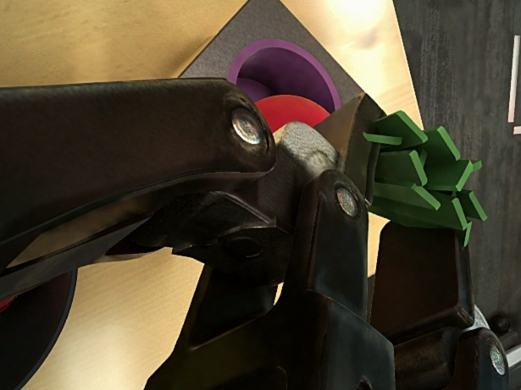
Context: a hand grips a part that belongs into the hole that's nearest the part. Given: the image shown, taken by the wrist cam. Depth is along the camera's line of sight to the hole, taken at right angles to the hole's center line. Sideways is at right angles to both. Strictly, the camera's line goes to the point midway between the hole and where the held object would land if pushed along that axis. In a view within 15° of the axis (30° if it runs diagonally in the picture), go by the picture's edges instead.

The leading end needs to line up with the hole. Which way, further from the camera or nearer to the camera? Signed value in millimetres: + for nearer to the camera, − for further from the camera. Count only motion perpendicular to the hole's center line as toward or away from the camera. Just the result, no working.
-36

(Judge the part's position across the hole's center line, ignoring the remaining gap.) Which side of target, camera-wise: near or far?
Near.

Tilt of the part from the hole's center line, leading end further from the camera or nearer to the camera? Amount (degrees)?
14 degrees further

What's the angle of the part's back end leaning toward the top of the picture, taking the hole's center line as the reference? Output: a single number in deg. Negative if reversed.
-9

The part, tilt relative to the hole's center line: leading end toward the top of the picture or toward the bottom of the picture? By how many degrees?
9 degrees up

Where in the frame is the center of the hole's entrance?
(289, 102)

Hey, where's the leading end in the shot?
(287, 168)

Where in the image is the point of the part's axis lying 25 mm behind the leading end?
(324, 169)

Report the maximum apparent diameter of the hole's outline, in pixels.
120

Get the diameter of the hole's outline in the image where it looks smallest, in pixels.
90

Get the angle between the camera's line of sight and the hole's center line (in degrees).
40

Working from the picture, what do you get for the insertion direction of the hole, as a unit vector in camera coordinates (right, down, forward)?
[-0.58, 0.20, 0.79]

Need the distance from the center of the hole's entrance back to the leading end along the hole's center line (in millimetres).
27

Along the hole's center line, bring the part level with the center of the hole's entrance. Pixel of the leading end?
(250, 184)
